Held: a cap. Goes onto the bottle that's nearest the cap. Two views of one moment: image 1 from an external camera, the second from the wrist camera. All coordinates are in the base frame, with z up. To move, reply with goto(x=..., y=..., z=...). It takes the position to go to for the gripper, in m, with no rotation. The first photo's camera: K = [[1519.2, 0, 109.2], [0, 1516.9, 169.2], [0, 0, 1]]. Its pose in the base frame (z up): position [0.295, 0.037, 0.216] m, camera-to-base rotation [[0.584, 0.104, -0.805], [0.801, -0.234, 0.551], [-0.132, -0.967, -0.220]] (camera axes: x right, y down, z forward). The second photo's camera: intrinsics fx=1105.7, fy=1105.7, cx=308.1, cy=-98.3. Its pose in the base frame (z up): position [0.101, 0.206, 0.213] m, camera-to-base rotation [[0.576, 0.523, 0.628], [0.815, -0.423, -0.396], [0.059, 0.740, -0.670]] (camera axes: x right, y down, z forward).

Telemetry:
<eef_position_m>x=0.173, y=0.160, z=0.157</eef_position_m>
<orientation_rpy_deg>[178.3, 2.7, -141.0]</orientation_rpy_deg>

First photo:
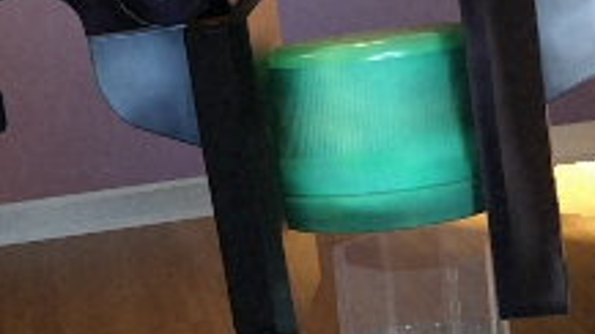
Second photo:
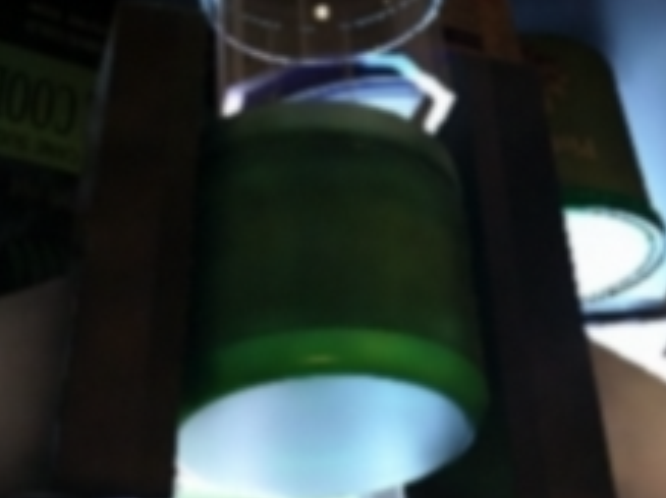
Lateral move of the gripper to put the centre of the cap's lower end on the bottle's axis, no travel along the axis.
goto(x=0.173, y=0.164, z=0.157)

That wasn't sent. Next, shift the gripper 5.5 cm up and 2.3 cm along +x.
goto(x=0.196, y=0.160, z=0.212)
